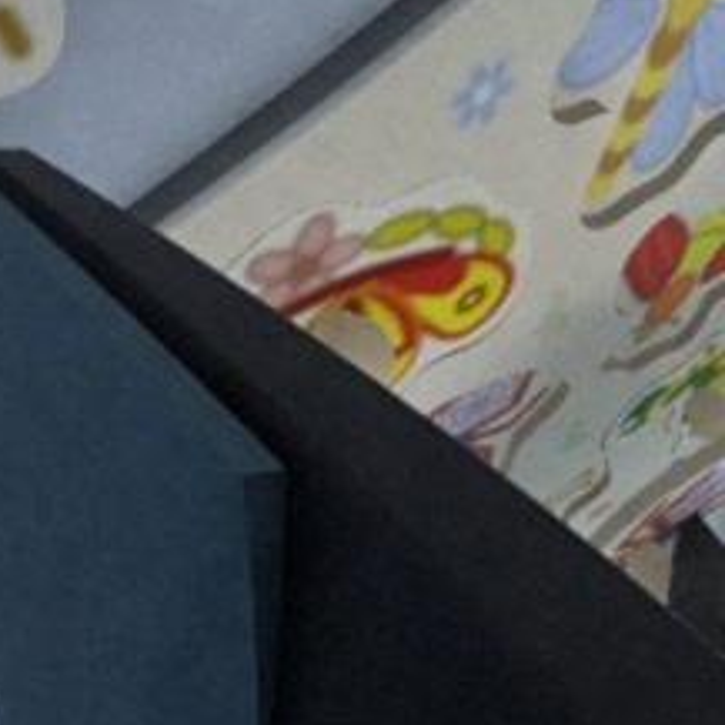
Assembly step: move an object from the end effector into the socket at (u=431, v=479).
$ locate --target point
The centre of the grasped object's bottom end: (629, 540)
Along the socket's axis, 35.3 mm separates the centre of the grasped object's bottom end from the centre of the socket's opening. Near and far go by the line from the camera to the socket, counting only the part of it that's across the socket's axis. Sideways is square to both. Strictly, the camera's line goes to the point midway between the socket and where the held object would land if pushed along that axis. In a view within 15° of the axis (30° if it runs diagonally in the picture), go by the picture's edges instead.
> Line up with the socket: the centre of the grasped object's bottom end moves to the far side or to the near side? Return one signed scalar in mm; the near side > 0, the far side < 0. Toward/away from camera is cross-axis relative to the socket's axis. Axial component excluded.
-3

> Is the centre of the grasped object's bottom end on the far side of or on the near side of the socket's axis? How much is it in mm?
3 mm to the near side
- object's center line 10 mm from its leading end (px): (651, 587)
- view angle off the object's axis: 79°
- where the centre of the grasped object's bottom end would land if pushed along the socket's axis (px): (547, 389)
